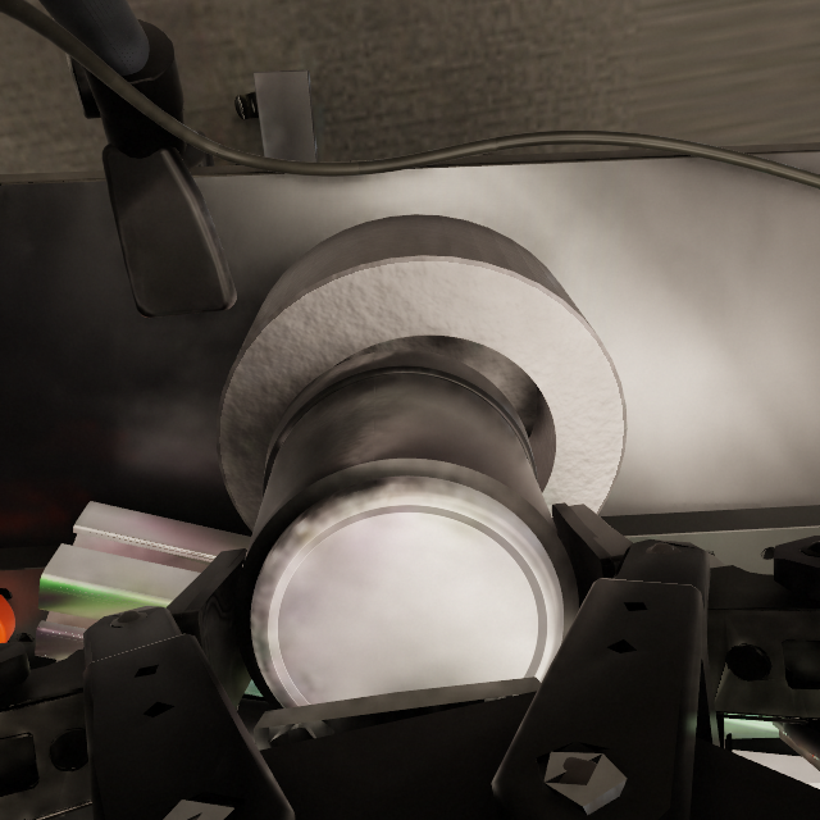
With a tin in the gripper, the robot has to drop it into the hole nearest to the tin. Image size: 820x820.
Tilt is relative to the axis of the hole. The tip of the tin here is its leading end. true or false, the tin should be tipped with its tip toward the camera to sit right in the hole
true
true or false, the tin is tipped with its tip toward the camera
false
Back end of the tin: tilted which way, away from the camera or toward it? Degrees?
Toward the camera, 14.2°
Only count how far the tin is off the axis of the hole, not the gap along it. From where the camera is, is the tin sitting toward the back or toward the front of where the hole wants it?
back
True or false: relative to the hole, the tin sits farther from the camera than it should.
True
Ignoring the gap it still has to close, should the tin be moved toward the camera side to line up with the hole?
Yes
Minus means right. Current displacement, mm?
7 mm
